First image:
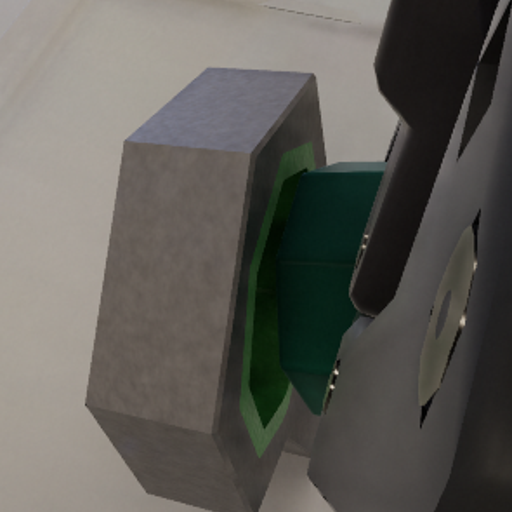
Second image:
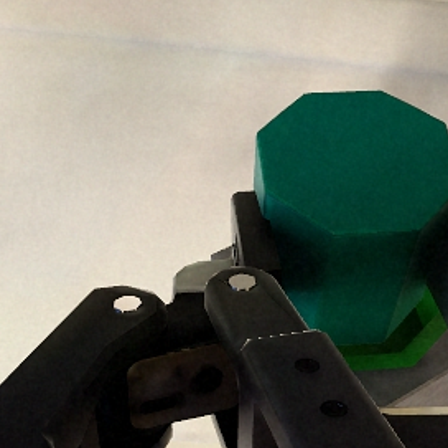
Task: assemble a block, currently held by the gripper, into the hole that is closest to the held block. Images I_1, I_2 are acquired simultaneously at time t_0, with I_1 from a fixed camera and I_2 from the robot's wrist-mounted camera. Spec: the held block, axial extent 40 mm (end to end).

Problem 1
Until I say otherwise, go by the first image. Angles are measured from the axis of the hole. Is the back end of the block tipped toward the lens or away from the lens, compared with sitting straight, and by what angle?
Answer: Toward the lens, 11°
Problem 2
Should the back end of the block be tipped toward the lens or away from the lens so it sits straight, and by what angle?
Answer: Away from the lens, 11°
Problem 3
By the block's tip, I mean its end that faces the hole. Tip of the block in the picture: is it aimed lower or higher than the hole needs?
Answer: lower
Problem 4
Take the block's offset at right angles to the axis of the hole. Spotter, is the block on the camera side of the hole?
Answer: No
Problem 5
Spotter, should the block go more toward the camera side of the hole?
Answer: Yes
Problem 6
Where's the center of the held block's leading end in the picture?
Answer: [321, 284]
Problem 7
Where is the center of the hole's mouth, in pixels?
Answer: [286, 294]
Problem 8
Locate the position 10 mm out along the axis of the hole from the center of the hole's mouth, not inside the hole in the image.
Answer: [350, 305]
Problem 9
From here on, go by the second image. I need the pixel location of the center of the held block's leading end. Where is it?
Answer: [333, 277]
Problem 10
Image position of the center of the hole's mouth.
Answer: [346, 293]
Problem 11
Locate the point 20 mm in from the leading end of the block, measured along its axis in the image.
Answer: [344, 221]
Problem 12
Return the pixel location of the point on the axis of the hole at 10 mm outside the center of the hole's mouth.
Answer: [349, 261]
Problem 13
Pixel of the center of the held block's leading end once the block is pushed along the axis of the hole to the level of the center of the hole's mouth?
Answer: [331, 292]
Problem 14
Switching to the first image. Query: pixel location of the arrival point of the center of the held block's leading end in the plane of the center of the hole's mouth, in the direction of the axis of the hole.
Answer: [291, 279]
